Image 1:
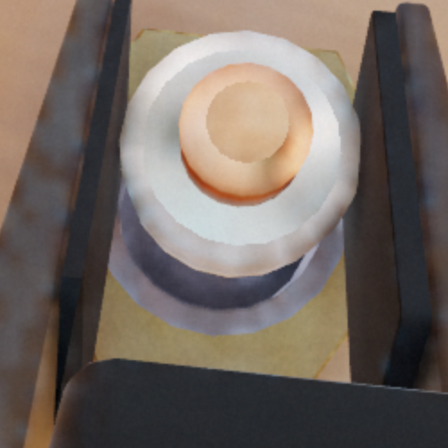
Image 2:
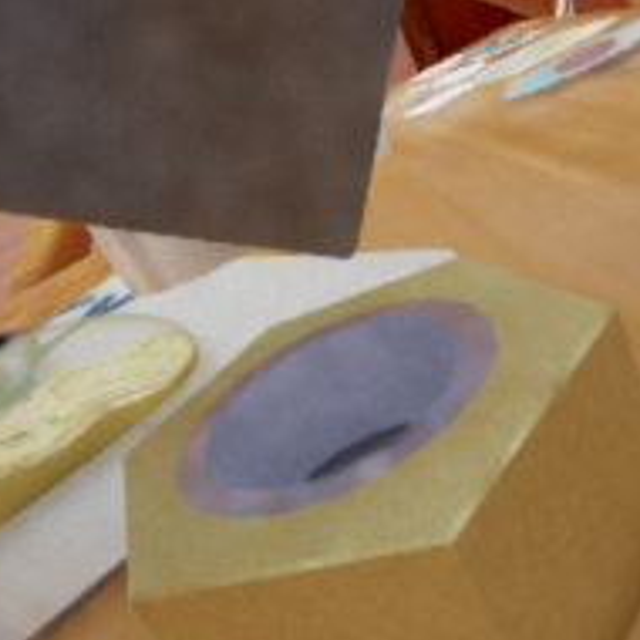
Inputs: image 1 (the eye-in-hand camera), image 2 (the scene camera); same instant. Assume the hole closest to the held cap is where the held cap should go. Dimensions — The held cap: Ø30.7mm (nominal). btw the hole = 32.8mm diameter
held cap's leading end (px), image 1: (235, 167)
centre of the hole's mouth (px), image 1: (220, 205)
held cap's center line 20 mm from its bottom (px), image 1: (241, 144)
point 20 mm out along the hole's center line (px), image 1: (228, 187)
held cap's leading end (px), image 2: (255, 214)
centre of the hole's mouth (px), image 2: (325, 393)
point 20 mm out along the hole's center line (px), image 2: (244, 247)
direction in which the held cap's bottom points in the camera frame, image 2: [0.49, 0.80, 0.35]
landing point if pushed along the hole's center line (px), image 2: (346, 383)
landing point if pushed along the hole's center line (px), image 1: (225, 189)
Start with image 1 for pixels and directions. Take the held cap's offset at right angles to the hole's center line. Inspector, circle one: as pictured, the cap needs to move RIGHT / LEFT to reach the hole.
Left
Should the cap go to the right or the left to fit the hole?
It should go to the left.
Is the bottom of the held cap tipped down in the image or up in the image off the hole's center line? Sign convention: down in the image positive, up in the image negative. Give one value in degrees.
-1
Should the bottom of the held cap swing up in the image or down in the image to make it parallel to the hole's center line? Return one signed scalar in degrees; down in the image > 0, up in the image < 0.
1
